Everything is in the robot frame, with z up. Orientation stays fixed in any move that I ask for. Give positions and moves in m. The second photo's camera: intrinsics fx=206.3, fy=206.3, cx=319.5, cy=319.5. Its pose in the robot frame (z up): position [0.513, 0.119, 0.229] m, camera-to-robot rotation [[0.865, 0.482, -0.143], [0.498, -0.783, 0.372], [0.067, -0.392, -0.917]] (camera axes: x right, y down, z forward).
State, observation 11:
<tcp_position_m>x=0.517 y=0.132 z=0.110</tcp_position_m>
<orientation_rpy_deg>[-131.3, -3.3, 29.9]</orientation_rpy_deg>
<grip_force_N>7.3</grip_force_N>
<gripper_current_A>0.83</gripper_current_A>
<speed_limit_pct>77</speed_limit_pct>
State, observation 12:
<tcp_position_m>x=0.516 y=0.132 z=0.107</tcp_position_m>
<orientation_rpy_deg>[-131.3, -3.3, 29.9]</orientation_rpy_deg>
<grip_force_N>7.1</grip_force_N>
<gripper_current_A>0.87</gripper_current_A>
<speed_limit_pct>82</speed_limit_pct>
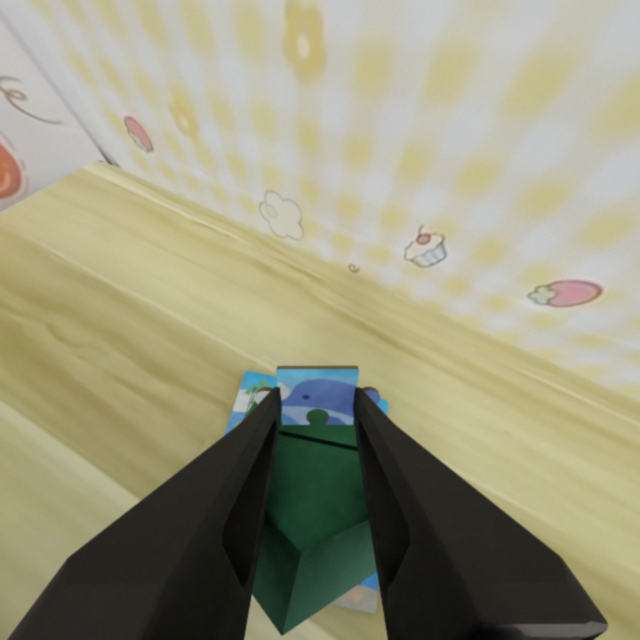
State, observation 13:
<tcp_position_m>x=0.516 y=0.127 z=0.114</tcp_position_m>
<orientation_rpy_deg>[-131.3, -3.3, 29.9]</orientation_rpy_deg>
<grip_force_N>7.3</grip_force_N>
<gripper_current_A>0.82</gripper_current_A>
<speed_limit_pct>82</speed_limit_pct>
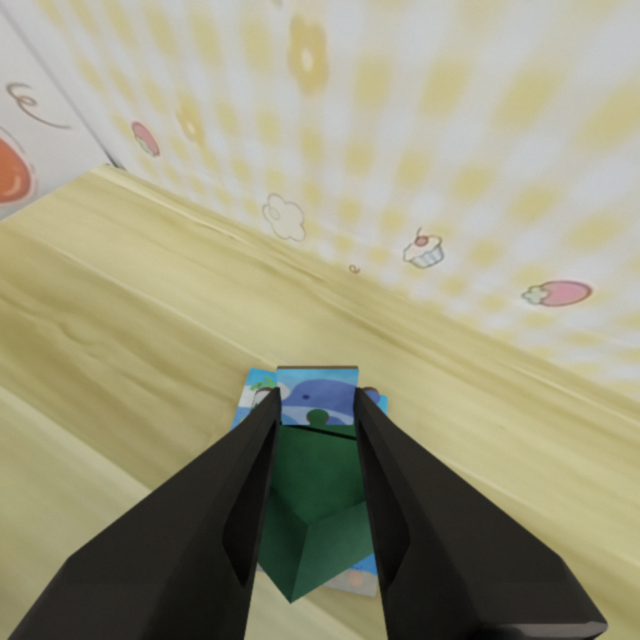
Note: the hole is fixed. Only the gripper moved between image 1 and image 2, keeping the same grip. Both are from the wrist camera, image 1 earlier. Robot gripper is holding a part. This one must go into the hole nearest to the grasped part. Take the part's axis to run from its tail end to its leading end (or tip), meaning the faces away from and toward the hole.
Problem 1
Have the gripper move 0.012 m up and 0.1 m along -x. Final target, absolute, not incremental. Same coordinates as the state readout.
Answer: x=0.416 y=0.127 z=0.126
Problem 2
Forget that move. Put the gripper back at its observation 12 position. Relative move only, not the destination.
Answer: x=0.000 y=0.005 z=-0.007
